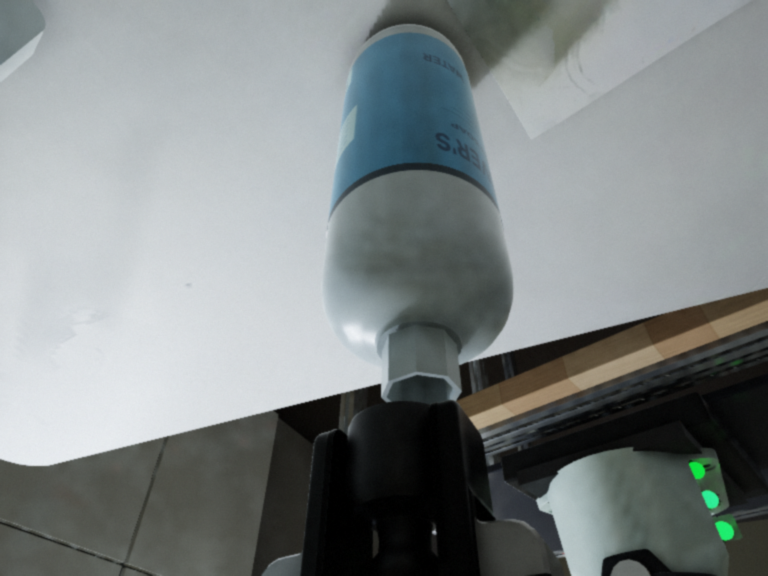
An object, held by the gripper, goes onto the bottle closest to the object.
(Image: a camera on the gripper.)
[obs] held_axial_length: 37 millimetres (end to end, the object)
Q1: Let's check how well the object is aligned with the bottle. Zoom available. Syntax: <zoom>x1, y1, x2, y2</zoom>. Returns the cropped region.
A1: <zoom>220, 216, 580, 576</zoom>
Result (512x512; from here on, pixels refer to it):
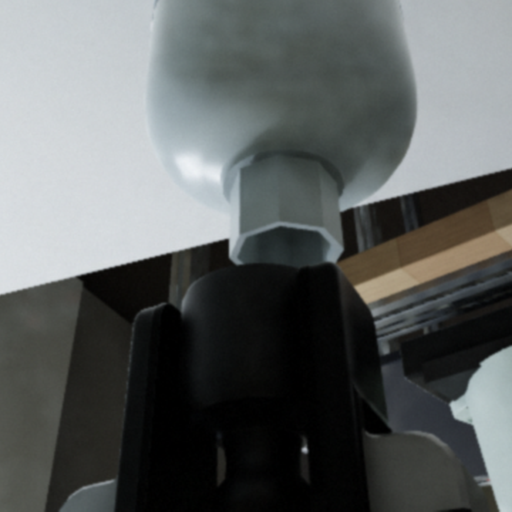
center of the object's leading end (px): [258, 300]
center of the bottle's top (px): [286, 253]
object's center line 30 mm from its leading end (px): [263, 478]
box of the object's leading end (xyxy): [183, 259, 334, 334]
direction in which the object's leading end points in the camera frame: [0.00, -0.73, 0.69]
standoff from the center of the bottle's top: 12 mm
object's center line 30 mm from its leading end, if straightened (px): [261, 478]
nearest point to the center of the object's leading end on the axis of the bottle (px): [288, 310]
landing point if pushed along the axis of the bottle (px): [257, 242]
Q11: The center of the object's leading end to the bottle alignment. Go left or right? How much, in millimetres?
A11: right, 5 mm
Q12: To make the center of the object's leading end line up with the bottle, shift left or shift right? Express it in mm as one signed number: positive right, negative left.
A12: 5
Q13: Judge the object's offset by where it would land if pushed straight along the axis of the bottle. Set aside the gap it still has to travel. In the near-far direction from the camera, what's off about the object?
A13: It's too near the camera.
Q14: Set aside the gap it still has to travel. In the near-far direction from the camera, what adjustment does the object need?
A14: Move it farther from the camera.
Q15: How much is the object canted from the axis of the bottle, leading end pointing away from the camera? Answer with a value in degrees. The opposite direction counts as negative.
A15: 0
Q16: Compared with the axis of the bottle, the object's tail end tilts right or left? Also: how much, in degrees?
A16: right, 1°
